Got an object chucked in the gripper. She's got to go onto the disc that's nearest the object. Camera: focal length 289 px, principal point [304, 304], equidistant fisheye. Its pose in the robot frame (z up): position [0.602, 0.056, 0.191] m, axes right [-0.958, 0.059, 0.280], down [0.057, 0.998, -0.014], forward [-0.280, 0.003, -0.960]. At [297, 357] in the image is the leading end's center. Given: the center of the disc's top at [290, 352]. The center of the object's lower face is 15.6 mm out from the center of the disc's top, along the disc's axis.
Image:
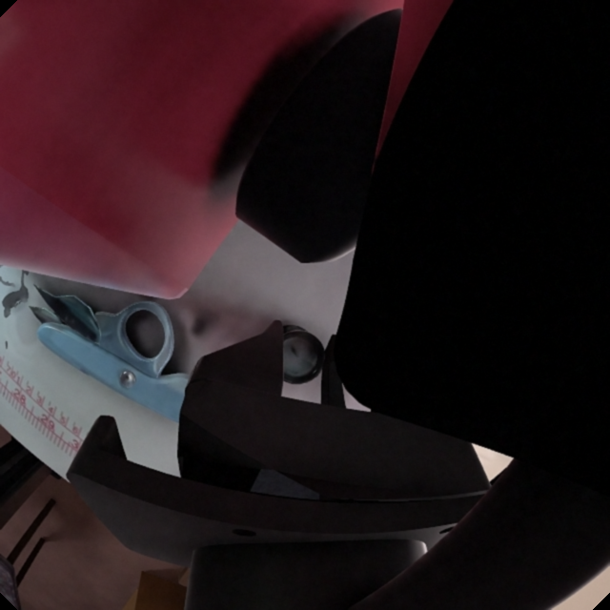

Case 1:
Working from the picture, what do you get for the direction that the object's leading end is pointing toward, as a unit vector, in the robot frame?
[-0.13, -0.02, -0.99]
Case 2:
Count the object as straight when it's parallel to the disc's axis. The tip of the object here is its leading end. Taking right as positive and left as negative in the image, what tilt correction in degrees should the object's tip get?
-7.2°
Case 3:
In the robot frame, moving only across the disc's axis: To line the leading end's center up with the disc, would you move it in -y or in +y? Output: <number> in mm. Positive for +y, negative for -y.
0.0
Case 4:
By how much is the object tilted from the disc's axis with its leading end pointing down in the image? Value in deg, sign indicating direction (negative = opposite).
-1.6
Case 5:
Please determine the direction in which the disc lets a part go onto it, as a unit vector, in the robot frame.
[0.00, 0.00, -1.00]
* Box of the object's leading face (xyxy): [270, 330, 324, 383]
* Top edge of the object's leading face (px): [297, 330]
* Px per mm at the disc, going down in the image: 1.8
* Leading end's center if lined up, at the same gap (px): [298, 357]
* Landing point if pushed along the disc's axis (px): [290, 352]
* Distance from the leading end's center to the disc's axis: 0.3 mm
